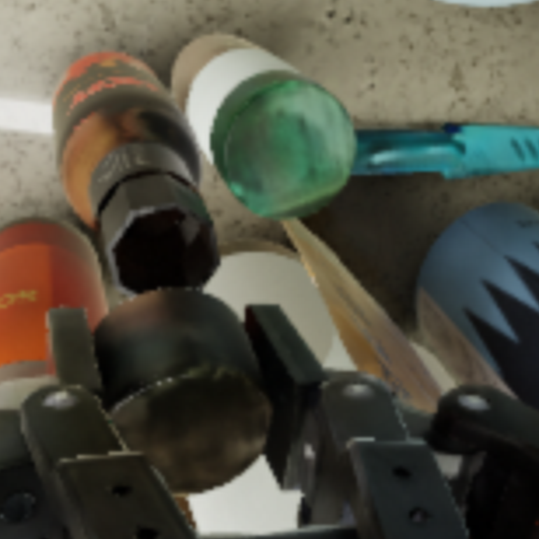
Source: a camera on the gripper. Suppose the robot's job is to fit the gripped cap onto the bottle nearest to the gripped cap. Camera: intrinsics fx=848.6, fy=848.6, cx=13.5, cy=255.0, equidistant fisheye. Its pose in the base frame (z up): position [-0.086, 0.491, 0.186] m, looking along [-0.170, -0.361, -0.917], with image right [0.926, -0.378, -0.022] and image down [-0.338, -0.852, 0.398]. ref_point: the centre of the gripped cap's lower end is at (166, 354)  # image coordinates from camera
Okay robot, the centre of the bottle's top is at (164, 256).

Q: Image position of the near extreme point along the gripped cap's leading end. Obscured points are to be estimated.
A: (145, 290)

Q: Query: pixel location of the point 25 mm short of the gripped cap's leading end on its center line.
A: (185, 441)

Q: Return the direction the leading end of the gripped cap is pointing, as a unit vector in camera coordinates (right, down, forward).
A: [-0.01, -0.54, 0.84]

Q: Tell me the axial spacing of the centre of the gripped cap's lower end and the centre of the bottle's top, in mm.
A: 35.9 mm

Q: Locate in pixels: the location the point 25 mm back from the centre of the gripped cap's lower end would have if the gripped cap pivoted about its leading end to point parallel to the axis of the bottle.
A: (184, 424)

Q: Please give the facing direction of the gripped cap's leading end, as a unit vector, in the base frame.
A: [0.03, 0.16, -0.99]

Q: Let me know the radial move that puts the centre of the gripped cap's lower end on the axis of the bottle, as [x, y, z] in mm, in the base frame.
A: [6.1, 4.3, 0.0]

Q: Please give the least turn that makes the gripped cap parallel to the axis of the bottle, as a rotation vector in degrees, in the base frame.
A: [-9, 2, 0]

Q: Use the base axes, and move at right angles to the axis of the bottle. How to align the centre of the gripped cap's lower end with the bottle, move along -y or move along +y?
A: +y

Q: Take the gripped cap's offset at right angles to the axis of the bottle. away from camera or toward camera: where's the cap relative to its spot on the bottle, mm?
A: away from camera, 4.6 mm

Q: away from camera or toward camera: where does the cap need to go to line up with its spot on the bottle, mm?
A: toward camera, 4.6 mm

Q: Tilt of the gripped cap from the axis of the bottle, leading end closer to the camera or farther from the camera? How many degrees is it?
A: closer, 9 degrees

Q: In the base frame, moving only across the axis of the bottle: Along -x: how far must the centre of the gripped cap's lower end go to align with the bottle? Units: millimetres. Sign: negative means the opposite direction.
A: -6.1

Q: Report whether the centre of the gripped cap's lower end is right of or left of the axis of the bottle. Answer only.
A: left

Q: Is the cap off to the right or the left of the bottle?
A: It's off to the left.

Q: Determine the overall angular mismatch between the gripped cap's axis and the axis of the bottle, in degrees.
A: 9 degrees
